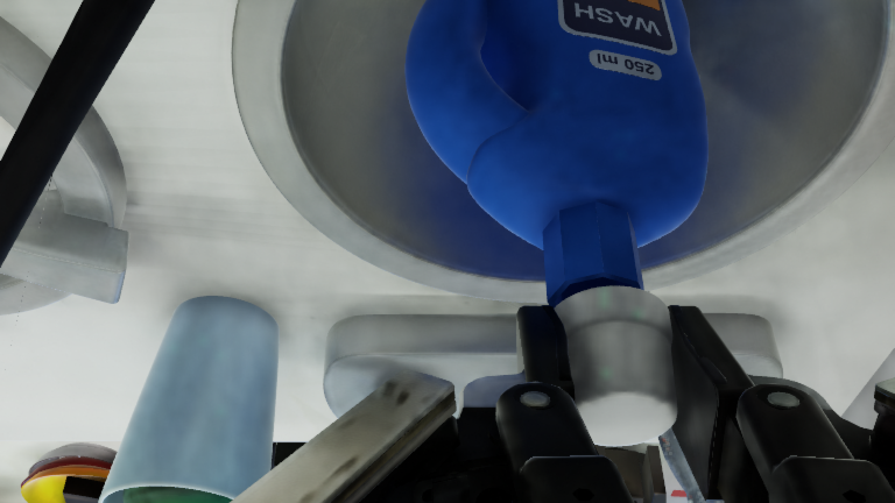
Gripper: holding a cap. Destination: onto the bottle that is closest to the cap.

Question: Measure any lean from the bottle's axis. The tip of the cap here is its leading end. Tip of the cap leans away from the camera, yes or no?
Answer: Yes
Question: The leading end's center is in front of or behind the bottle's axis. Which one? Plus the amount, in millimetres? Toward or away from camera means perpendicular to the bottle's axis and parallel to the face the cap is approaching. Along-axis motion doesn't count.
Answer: 3.9 mm behind
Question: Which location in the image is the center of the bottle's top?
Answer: (596, 302)
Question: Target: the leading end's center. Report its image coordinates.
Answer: (607, 322)
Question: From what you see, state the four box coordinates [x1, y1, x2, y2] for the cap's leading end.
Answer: [546, 284, 670, 357]
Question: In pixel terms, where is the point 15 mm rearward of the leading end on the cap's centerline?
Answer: (615, 385)
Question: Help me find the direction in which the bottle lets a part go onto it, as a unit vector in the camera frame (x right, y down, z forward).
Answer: [0.01, -0.78, 0.63]
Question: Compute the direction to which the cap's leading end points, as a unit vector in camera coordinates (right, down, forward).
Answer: [0.02, -0.76, 0.65]
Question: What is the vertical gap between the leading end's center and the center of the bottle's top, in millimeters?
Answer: 2.7
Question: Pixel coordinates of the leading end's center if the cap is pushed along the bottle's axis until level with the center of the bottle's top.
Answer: (606, 312)
